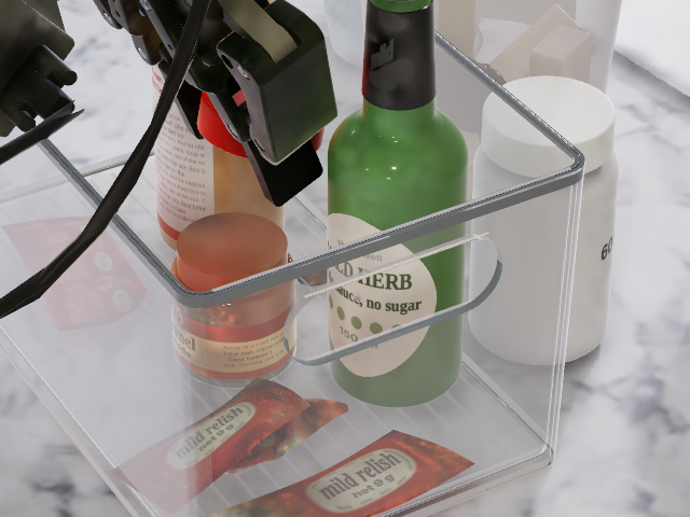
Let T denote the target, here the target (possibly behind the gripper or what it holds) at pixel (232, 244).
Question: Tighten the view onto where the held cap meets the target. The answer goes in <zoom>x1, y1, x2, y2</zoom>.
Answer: <zoom>80, 0, 420, 340</zoom>
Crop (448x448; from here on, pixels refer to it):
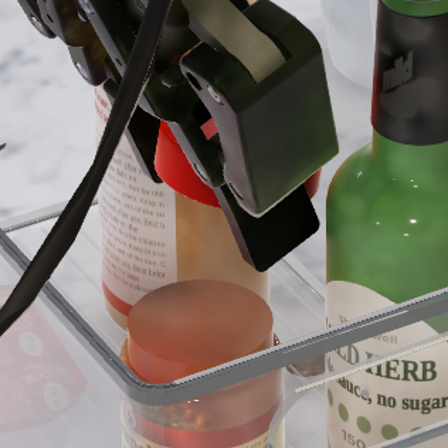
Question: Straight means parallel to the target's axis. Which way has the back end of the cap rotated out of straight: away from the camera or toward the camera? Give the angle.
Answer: Away from the camera, 6°
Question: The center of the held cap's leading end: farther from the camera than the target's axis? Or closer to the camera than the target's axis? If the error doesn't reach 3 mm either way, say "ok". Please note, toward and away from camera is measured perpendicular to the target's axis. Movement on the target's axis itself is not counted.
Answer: Farther
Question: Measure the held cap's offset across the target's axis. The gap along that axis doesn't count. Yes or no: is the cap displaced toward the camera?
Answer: No
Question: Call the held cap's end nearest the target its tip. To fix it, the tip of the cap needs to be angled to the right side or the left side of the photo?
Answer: It needs to be angled to the right side.
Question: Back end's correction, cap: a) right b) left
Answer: b
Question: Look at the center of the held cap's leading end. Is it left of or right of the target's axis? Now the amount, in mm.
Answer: Right, 10.8 mm
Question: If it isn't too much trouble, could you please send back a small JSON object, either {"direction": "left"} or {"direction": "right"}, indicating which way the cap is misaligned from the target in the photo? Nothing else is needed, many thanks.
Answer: {"direction": "right"}
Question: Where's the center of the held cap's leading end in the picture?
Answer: [236, 173]
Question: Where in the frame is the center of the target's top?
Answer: [200, 321]
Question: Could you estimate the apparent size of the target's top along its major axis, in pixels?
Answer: 147 px
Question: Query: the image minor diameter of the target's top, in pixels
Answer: 85 px
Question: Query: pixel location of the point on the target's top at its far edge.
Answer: [199, 279]
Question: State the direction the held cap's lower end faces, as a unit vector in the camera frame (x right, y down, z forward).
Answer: [-0.15, 0.86, 0.48]
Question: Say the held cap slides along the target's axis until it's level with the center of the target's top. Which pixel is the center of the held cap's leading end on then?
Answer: [239, 296]
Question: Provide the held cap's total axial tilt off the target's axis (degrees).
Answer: 11°
